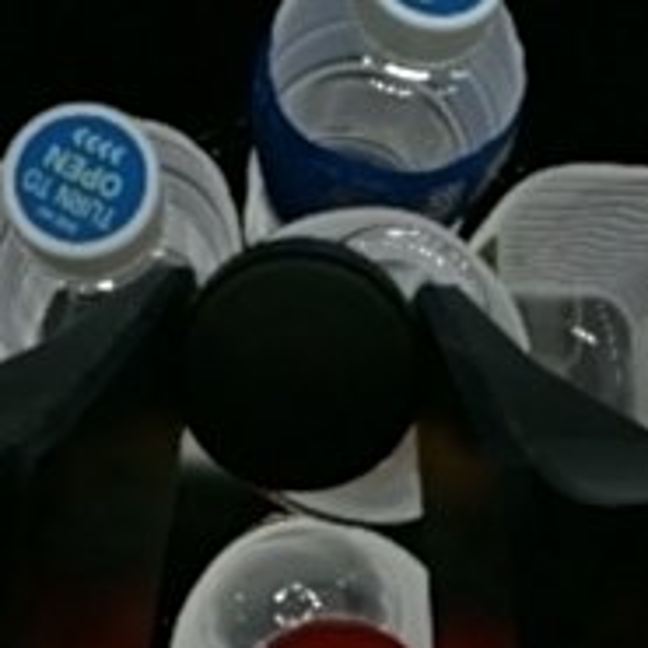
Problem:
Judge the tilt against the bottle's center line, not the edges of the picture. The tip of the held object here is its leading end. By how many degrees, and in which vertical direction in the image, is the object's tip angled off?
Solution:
22° up
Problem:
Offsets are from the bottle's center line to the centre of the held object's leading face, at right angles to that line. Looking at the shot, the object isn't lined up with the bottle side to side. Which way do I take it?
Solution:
Right
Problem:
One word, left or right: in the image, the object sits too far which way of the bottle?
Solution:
left
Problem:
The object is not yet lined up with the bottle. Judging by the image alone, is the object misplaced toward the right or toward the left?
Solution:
Toward the left
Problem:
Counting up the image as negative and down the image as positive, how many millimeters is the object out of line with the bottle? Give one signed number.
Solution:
+10.1 mm
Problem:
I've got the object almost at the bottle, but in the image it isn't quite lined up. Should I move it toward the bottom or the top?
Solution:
top
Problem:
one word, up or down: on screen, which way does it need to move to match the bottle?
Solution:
up
